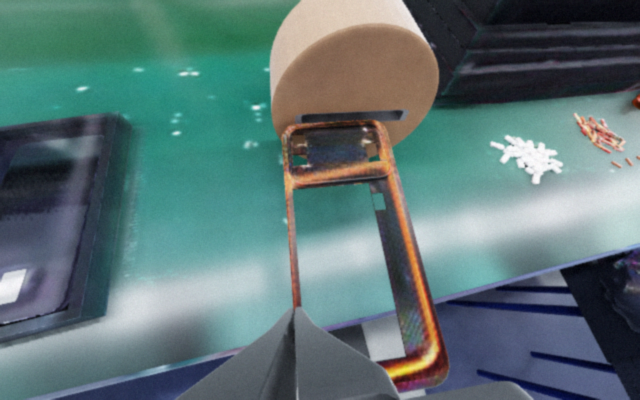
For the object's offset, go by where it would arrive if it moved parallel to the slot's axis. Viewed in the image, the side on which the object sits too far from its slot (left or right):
Left
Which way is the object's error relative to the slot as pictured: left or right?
Left
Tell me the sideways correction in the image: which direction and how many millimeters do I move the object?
Right, 16.1 mm
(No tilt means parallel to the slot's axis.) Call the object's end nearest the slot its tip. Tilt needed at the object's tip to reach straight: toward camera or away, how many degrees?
Away, 5°
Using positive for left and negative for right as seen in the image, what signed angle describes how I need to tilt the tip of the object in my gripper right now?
2°
